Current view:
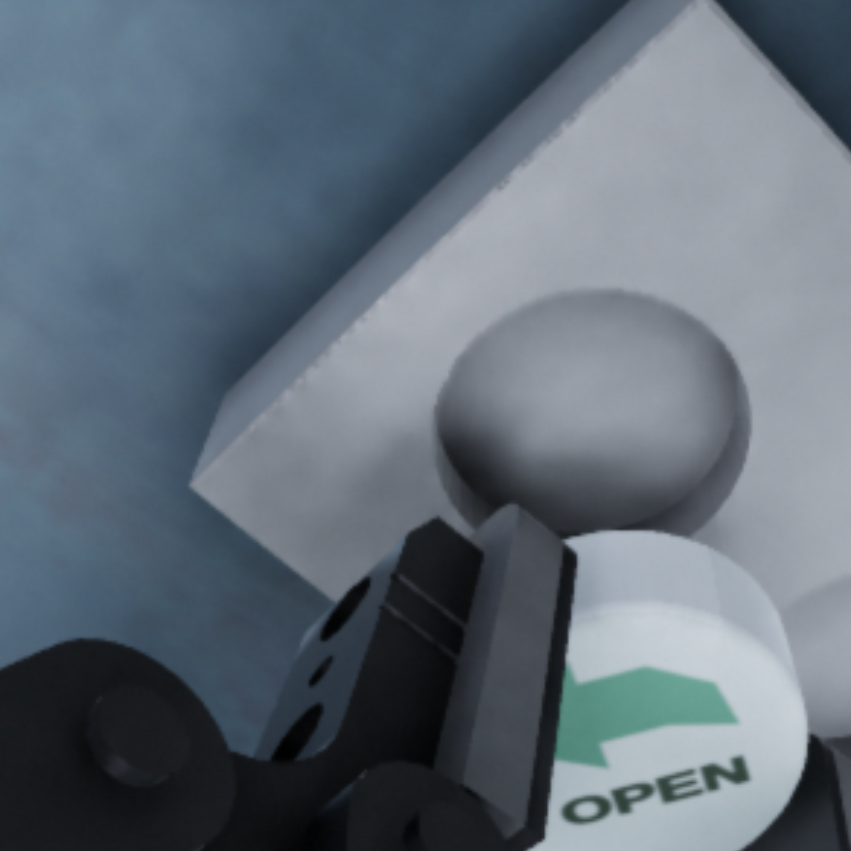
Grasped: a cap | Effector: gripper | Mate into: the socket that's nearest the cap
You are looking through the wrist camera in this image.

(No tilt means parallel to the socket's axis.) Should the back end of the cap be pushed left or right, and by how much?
Right, 2.4°

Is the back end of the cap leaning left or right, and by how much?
Left, 2.4°

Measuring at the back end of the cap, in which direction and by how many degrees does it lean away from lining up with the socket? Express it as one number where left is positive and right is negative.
+2.4°

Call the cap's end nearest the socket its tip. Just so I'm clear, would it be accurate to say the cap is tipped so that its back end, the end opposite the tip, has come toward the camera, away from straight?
Yes

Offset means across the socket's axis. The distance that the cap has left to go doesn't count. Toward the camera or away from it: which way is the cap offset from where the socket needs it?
Away

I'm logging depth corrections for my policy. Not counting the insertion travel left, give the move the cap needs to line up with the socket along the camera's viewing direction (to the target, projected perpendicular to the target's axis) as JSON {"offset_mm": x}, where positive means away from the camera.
{"offset_mm": -12}
